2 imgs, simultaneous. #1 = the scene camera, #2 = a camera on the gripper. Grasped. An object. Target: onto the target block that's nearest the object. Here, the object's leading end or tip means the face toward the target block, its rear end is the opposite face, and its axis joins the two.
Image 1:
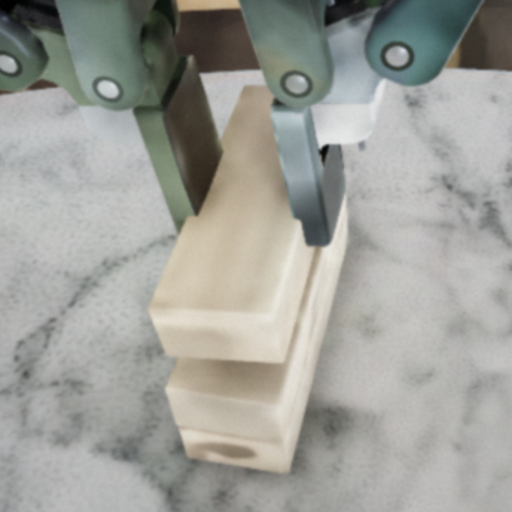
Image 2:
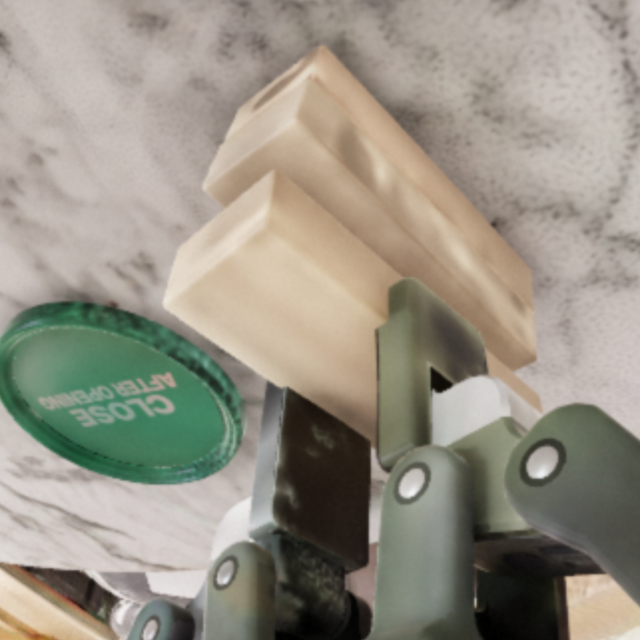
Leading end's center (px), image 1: (267, 231)
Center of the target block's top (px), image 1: (264, 265)
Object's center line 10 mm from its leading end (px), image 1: (259, 198)
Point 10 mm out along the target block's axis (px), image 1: (261, 236)
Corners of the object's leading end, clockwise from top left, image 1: (254, 131), (347, 131), (284, 365), (165, 357)
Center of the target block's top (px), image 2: (382, 283)
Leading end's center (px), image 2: (375, 330)
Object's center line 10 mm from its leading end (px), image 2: (376, 370)
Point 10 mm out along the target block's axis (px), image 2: (377, 320)
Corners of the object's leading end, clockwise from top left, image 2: (176, 248), (275, 165), (540, 394), (446, 444)
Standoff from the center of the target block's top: 11.0 mm
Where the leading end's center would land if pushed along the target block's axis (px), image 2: (380, 288)
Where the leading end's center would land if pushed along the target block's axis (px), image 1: (270, 263)

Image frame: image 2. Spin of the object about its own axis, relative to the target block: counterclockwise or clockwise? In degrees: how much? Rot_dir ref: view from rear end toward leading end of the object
Counterclockwise, 1°

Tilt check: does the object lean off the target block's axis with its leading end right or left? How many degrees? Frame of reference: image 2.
Left, 6°

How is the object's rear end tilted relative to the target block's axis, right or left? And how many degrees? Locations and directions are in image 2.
Right, 6°

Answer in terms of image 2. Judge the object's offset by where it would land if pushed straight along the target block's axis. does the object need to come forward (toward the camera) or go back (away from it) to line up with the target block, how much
forward, 1.6 mm

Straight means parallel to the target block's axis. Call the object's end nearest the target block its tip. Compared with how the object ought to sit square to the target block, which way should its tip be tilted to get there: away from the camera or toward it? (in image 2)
Toward it

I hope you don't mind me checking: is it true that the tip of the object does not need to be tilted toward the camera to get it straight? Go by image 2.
No
